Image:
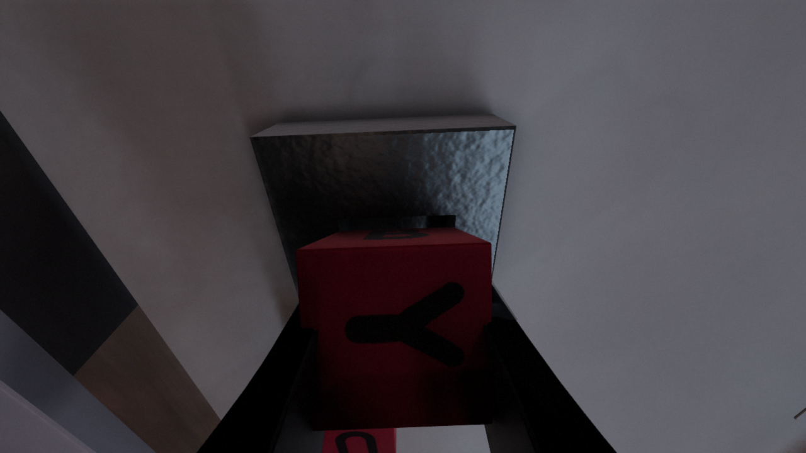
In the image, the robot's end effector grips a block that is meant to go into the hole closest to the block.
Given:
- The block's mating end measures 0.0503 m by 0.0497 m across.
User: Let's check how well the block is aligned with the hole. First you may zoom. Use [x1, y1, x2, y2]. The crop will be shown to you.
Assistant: [170, 73, 550, 453]
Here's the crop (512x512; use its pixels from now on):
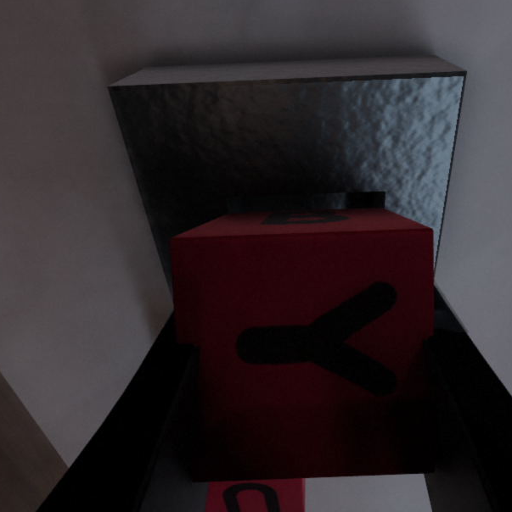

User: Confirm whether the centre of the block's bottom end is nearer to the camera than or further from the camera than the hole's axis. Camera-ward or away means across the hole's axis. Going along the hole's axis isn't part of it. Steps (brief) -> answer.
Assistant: Leading end at [308, 285], hole at [309, 257]
Gap along the axis ≈ 11.5 mm
Pushed straight in, it lands at [308, 263]
Its miss has a component of 5.7 px further from the camera
Scale that way ≈ 2.24 px/mm
Offset = 5.7 / 2.24 = 2.5 mm
=> Further

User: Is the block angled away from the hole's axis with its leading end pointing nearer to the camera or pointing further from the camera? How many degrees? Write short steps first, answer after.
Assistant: If it were straight, the block would be seen about 42° from end-on
It's seen about 16° from end-on
Its tail end leans 42 - 16 = 26° nearer to the camera, so its leading end points further from the camera
=> Further, 26°

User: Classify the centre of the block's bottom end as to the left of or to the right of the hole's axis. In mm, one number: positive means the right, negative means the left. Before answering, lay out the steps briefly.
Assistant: Leading end at [308, 285], hole at [309, 257]
Gap along the axis ≈ 11.5 mm
Pushed straight in, it lands at [308, 263]
Its miss has a component of 0.5 px to the left
Scale that way ≈ 2.82 px/mm
Offset = 0.5 / 2.82 = 0.2 mm
=> -0.2

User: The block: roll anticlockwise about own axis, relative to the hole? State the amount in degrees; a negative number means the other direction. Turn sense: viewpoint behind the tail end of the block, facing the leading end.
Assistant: 0
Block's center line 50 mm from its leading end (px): [307, 357]
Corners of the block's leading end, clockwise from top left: [228, 212], [383, 207], [386, 354], [236, 360]
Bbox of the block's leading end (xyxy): [228, 207, 386, 360]
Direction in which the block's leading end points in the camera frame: [-0.01, -0.08, 1.00]
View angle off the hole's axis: 38°
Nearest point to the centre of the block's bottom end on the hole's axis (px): [309, 279]
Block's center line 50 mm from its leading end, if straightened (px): [309, 443]
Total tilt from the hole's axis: 26°
